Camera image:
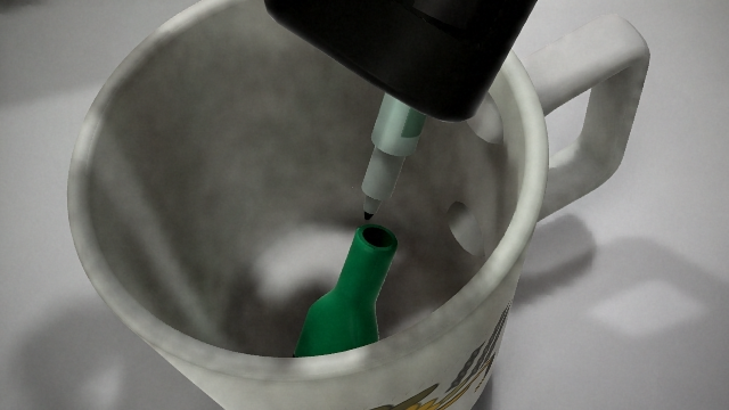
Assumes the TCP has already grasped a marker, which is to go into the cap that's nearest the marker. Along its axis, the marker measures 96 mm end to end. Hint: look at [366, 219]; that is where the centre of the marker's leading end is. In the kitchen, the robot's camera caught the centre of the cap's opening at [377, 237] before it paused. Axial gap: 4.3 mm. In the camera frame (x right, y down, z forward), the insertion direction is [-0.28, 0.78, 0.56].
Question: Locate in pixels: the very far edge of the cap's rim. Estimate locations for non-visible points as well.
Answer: [380, 228]
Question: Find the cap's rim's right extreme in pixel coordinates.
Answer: [392, 242]
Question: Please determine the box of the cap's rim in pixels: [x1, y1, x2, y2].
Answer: [362, 227, 392, 247]
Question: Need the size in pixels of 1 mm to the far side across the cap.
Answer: 2.5
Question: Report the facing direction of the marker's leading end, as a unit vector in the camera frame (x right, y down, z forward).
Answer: [-0.26, 0.77, 0.57]
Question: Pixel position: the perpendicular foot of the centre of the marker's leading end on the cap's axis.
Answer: [383, 222]
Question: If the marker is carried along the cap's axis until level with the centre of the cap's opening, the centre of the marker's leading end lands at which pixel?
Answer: [361, 234]
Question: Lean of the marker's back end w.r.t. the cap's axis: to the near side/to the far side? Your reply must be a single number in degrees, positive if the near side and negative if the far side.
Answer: 1.1
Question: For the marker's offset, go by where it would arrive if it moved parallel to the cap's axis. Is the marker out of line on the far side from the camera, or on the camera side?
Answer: On the camera side, 1.3 mm.
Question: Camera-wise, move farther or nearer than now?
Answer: Farther
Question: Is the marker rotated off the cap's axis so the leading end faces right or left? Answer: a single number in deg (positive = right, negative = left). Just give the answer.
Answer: 0.8
